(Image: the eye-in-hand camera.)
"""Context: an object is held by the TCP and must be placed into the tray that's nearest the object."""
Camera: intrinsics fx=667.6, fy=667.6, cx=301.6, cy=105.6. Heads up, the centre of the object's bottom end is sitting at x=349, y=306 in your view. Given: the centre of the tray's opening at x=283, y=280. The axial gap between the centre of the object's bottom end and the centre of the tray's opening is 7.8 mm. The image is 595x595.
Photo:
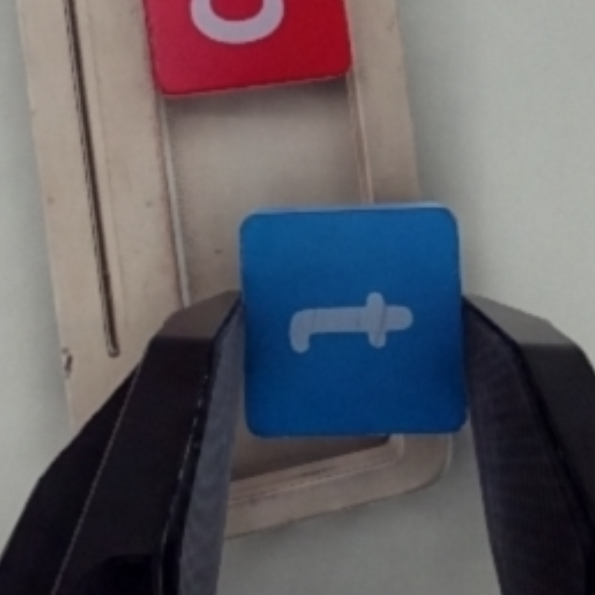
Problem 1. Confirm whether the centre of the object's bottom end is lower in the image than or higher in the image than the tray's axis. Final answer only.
lower
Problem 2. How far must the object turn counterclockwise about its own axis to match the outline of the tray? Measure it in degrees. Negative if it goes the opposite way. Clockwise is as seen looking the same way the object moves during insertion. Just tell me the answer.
5.4
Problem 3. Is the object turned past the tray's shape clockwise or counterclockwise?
clockwise
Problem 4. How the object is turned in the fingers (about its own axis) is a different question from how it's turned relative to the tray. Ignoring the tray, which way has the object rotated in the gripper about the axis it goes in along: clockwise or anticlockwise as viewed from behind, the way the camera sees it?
anticlockwise
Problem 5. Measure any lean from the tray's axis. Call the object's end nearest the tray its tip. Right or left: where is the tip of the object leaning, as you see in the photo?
right
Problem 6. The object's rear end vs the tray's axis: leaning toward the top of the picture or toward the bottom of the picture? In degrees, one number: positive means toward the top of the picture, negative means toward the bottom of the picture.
1.9
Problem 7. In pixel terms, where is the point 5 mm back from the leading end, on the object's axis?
x=350, y=314
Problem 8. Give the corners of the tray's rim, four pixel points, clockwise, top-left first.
x=155, y=91, x=354, y=68, x=403, y=458, x=208, y=506
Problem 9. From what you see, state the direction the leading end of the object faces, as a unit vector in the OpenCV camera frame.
[0.04, 0.06, 1.00]
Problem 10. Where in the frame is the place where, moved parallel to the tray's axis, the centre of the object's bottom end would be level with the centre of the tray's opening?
x=337, y=294
